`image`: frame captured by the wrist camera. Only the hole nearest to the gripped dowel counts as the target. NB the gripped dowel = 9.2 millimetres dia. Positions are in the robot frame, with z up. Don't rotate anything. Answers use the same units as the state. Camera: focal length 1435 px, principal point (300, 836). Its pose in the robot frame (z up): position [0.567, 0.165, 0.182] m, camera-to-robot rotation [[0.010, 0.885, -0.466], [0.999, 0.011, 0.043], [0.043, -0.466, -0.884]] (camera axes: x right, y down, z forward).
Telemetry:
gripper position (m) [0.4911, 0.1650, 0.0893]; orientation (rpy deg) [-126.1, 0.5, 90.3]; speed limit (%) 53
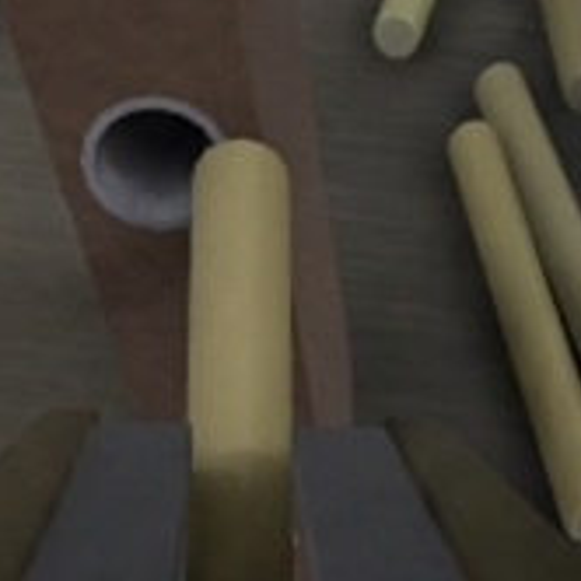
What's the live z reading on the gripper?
0.0893
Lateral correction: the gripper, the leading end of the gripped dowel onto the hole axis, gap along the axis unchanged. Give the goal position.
[0.4911, 0.1567, 0.0887]
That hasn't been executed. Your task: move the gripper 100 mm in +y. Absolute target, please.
[0.4911, 0.2650, 0.0893]
